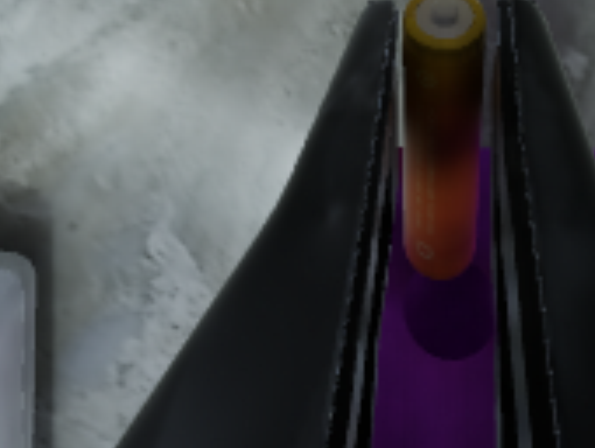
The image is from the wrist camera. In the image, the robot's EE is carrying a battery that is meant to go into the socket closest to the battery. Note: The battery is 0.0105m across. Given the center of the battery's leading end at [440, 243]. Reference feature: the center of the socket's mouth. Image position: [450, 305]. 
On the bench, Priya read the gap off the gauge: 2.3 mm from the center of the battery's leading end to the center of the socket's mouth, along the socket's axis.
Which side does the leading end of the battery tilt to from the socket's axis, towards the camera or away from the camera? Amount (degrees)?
Away, 6.6 degrees
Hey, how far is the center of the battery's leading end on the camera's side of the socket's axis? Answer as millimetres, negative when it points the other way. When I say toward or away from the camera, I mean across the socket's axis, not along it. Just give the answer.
-6.6
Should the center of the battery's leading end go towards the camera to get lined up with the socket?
Yes
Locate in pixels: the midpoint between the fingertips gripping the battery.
[444, 38]
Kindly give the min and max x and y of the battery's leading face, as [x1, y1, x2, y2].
[404, 206, 475, 283]
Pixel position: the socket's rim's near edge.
[449, 360]
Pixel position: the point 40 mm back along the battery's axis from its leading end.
[444, 32]
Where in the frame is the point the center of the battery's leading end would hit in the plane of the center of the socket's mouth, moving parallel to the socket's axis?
[439, 255]
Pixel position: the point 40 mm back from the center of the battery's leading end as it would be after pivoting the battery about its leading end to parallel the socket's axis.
[447, 6]
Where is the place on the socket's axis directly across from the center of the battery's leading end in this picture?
[451, 292]
